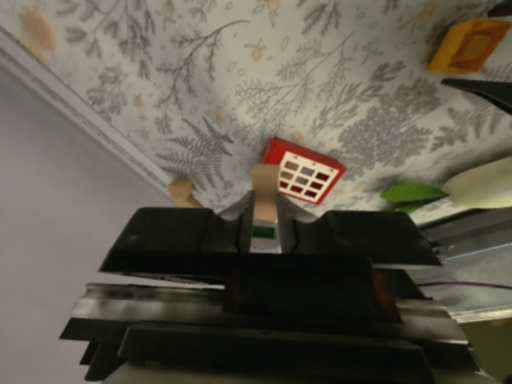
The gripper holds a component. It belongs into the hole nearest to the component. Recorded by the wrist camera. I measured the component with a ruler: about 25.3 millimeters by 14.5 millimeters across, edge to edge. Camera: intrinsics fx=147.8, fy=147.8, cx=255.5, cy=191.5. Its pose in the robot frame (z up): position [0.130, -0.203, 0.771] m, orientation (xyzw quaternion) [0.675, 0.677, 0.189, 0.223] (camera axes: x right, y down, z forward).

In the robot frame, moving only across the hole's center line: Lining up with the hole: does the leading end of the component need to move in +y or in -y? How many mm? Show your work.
Move right ≈ -0.3 mm, along [0.10, 0.99, 0.14]
Move away from the camera ≈ 4.7 mm, along [0.01, 0.14, -0.99]
y: -0.3 × 0.99 + 4.7 × 0.14 = 0.4 mm
=> +y, 0.4 mm
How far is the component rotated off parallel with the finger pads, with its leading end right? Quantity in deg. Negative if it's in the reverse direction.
1
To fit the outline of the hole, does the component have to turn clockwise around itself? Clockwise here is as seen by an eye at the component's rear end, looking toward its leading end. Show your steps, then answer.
Across its leading end, its midline runs from [257, 214] to [276, 217]
Matched to the hole, that would run from [256, 215] to [277, 215]
So it's rolled about 10° clockwise
=> No
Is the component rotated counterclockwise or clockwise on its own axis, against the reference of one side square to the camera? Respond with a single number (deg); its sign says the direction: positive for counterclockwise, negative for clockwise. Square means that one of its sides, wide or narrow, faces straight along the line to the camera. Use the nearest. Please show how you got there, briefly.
Across its leading end, its midline runs from [257, 214] to [276, 217]
Square to the camera, that would run from [256, 215] to [277, 215]
So it's rolled about 11° clockwise
=> -11
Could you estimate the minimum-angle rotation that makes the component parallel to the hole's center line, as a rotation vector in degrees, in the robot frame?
[-1, -14, -9]
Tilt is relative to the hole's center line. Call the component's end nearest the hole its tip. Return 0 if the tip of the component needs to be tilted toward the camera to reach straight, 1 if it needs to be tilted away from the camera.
0
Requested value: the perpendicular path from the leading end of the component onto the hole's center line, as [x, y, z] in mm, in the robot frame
[0.0, 0.4, -4.7]
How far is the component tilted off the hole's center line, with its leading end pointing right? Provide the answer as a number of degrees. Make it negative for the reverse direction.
7
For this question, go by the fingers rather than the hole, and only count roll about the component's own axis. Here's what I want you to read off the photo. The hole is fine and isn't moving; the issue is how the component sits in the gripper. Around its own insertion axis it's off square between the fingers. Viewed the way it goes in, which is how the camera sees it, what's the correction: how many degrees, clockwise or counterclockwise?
10 degrees counterclockwise
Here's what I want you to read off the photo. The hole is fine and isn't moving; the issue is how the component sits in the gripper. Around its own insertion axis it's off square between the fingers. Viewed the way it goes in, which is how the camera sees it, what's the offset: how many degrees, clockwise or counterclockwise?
10 degrees clockwise
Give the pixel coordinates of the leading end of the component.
[266, 215]
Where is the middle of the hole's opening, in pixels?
[263, 232]
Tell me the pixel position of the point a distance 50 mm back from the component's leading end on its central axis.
[266, 188]
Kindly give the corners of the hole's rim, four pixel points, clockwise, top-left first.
[253, 226], [273, 228], [274, 238], [252, 236]
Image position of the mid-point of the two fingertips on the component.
[265, 187]
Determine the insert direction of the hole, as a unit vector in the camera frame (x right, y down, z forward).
[-0.09, 0.82, 0.56]
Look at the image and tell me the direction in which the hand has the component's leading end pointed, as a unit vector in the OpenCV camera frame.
[0.07, 0.67, 0.74]
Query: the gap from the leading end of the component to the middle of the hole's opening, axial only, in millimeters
36.9 mm
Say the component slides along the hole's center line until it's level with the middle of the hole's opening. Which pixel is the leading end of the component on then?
[263, 234]
